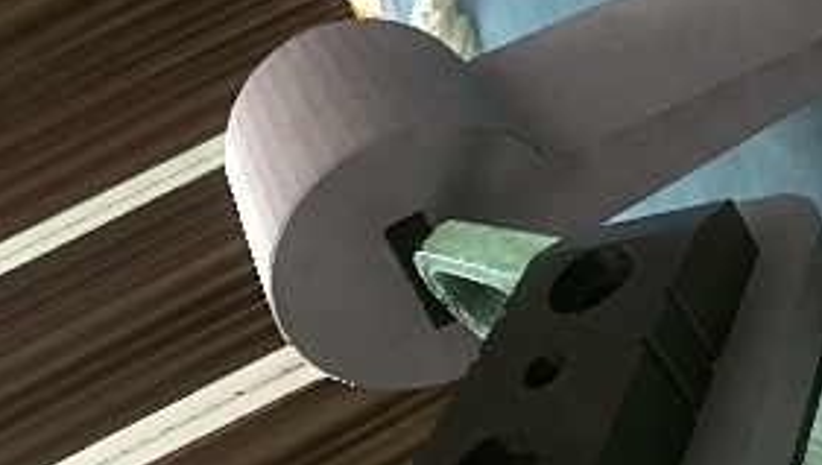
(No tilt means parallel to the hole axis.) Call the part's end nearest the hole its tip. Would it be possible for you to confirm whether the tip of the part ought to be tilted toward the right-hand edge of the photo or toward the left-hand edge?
It ought to be tilted toward the right-hand edge.
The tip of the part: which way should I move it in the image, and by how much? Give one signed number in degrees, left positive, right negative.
-20°
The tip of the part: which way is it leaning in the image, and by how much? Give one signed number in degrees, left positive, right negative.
20°
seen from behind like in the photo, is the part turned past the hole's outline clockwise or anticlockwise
anticlockwise
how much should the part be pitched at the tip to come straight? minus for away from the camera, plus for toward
+18°
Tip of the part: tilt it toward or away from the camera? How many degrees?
Toward, 18°
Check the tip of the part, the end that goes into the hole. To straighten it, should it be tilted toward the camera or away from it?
Toward the camera
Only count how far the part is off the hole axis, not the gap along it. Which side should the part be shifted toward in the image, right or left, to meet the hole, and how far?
Left, 1 mm
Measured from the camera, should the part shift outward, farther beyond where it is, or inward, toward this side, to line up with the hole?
Outward
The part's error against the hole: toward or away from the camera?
Toward
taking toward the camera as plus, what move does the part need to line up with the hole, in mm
-1 mm
